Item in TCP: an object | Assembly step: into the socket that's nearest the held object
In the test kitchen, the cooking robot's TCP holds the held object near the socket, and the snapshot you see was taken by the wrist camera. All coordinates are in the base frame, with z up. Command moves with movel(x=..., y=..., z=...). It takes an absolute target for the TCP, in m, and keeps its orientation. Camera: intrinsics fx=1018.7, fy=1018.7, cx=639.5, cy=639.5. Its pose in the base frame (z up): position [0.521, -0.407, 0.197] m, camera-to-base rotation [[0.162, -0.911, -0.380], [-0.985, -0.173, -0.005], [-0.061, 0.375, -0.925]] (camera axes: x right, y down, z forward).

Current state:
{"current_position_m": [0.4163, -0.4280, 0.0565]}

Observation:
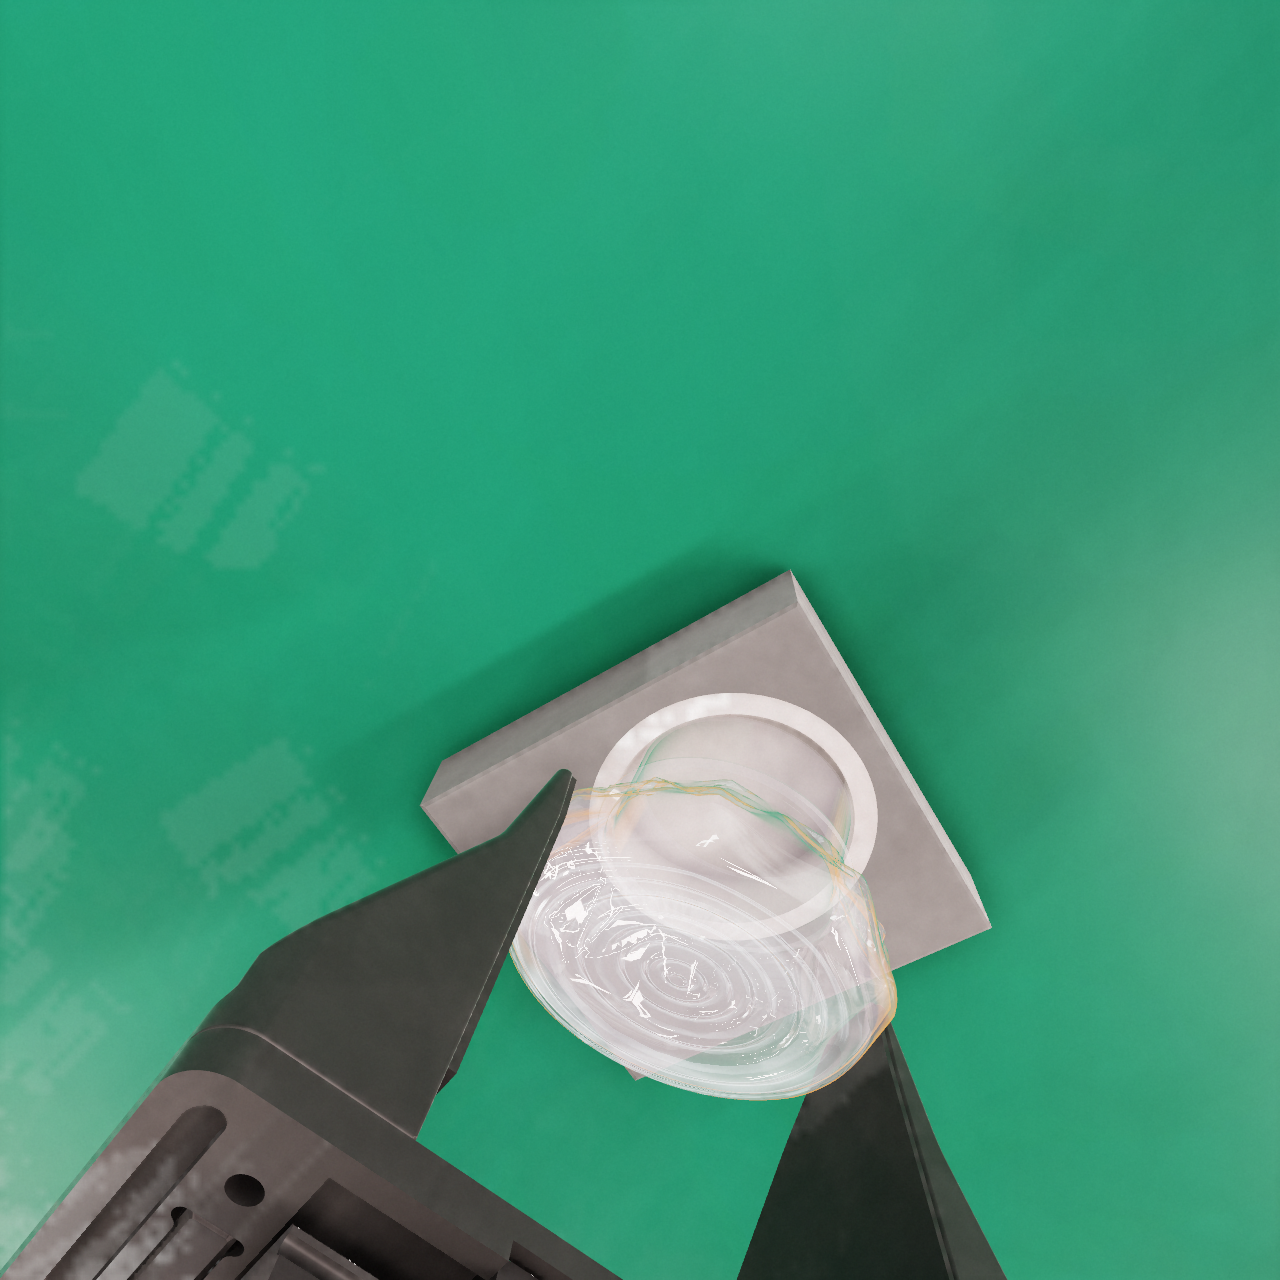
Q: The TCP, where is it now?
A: [0.4163, -0.4280, 0.0565]
